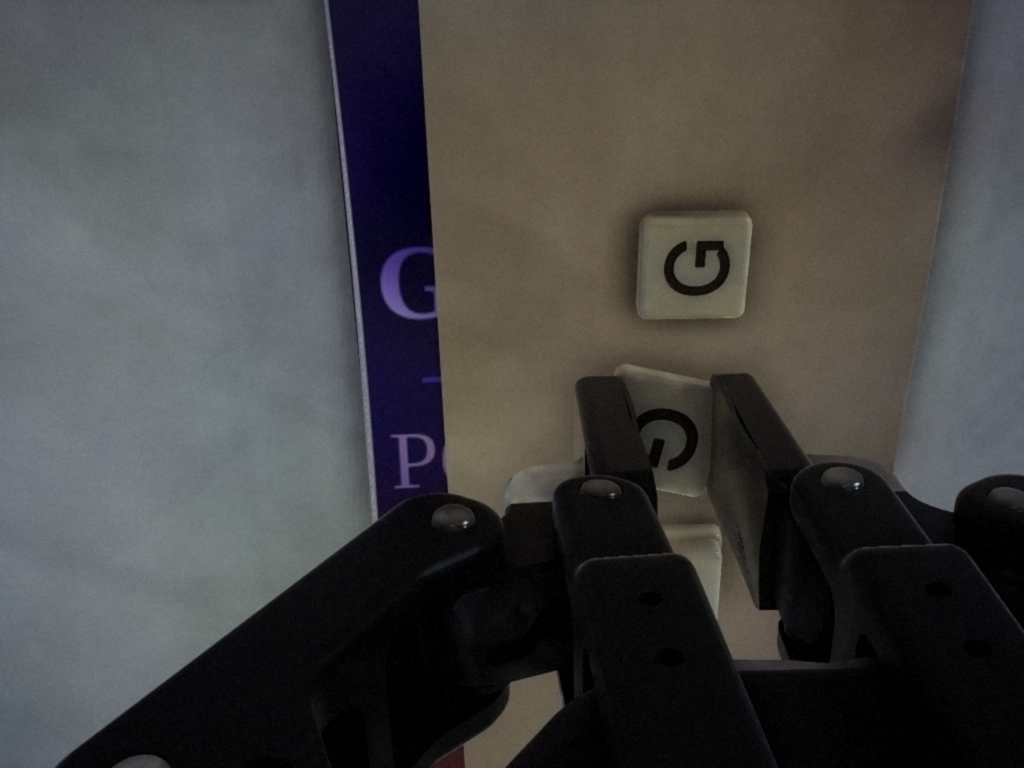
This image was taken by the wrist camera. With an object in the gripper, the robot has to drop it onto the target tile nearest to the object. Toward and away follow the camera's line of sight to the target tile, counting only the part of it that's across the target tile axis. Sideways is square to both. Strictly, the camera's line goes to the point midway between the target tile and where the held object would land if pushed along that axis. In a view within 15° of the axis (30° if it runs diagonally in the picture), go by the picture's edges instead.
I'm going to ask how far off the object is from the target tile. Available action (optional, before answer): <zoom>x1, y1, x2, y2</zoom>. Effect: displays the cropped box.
<zoom>370, 160, 860, 650</zoom>
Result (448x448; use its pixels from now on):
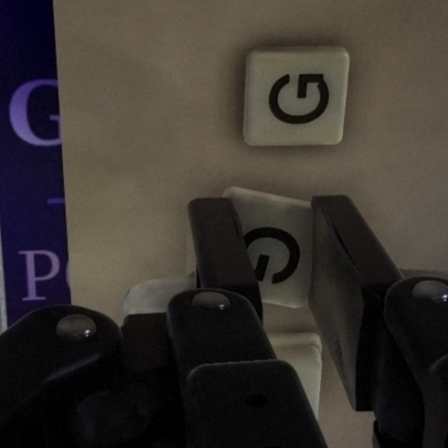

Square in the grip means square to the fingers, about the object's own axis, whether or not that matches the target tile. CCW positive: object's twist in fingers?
-14°

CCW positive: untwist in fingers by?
+14°

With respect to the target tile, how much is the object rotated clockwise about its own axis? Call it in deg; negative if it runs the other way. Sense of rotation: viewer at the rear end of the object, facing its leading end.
14

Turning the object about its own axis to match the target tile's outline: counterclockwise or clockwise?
counterclockwise

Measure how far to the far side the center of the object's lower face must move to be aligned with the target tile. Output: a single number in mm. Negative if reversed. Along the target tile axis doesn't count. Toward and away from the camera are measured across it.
-16.4

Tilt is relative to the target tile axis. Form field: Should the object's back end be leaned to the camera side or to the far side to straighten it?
The back end should be leaned 9° to the far side.

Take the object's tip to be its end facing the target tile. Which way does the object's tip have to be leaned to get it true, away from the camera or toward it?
Toward

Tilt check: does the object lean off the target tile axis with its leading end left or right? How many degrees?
left, 5°

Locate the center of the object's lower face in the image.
(262, 243)

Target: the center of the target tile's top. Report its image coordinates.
(297, 100)

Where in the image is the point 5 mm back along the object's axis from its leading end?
(267, 252)

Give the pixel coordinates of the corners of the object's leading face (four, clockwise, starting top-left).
(225, 183), (327, 205), (298, 300), (199, 280)

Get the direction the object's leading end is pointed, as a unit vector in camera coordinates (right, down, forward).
[-0.03, -0.30, 0.95]

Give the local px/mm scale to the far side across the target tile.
4.8

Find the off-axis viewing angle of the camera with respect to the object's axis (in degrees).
22°

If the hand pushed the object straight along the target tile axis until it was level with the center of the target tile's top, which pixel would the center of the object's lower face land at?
(250, 197)

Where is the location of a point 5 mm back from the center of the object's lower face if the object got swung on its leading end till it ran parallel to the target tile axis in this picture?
(266, 257)
